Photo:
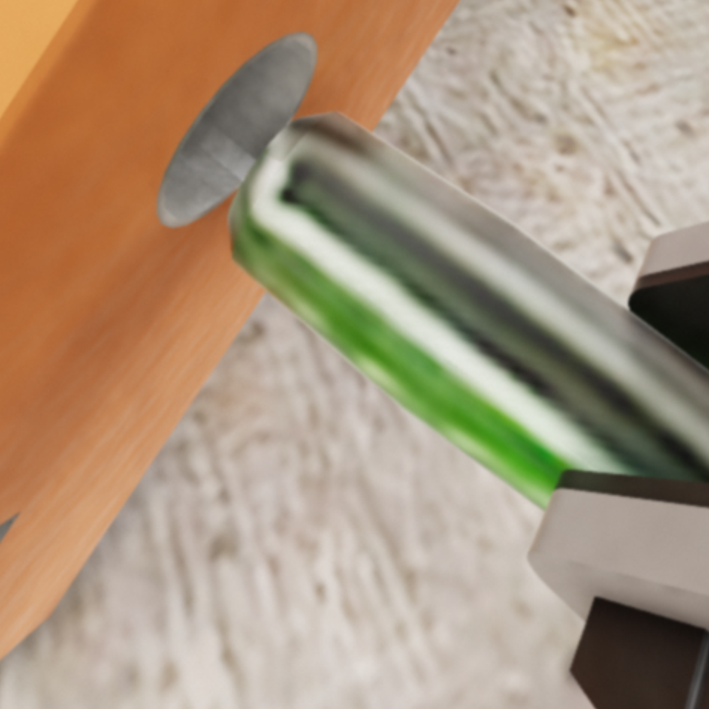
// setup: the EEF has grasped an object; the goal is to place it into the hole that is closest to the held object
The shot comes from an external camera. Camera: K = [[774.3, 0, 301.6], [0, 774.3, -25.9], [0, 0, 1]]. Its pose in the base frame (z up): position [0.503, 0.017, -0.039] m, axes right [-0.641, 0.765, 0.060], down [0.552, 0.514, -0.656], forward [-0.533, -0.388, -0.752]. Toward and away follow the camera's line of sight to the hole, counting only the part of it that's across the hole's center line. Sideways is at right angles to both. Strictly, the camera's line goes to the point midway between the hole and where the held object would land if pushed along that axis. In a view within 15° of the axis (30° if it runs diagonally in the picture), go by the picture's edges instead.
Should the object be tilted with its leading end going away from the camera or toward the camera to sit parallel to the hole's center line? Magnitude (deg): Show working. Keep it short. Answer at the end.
If it were straight, the object would be seen about 74° from end-on
It's seen about 77° from end-on
Its rear end leans 77 - 74 = 3° away from the camera, so its leading end points toward the camera
Answer: Away, 3°
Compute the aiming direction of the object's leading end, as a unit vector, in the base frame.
[0.07, -1.00, 0.04]
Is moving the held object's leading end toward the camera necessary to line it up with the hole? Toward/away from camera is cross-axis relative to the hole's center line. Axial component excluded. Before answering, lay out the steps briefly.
Leading end at [267, 170], hole at [243, 130]
Gap along the axis ≈ 3.9 mm
Pushed straight in, it lands at [241, 149]
Its miss has a component of 10.6 px away from the camera
Scale that way ≈ 2.96 px/mm
Offset = 10.6 / 2.96 = 3.6 mm
Answer: Yes
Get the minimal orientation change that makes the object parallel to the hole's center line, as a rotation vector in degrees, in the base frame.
[2, 0, -4]
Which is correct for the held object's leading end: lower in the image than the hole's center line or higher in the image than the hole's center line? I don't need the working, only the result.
Lower
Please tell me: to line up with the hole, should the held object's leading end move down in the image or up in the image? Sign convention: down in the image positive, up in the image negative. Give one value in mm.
-1.8
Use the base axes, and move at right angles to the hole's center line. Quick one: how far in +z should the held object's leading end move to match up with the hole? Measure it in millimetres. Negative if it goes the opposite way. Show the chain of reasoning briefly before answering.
Move down in the image ≈ -1.8 mm, along [0.93, 0.00, -0.38]
Move away from the camera ≈ -3.6 mm, along [-0.38, 0.00, -0.93]
z: -1.8 × -0.38 + -3.6 × -0.93 = 4.0 mm
Answer: 4.0
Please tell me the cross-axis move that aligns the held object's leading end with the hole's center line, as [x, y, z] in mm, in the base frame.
[-0.3, 0.0, 4.0]
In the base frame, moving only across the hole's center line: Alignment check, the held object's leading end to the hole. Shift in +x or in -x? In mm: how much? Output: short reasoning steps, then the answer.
Move down in the image ≈ -1.8 mm, along [0.93, 0.00, -0.38]
Move away from the camera ≈ -3.6 mm, along [-0.38, 0.00, -0.93]
x: -1.8 × 0.93 + -3.6 × -0.38 = -0.3 mm
Answer: -x, 0.3 mm
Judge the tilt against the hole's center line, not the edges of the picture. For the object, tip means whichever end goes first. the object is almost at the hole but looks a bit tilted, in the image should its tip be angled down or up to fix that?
its tip should be angled up.
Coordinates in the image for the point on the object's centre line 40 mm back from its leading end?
[601, 417]
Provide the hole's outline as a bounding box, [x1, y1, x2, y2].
[164, 39, 311, 219]
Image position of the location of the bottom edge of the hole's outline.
[173, 219]
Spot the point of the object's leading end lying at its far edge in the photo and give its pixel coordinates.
[279, 180]
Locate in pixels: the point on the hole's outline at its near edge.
[212, 103]
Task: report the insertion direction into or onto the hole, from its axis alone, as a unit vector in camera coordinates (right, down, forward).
[-0.77, -0.51, 0.39]
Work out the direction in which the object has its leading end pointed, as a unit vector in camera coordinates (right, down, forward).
[-0.80, -0.50, 0.32]
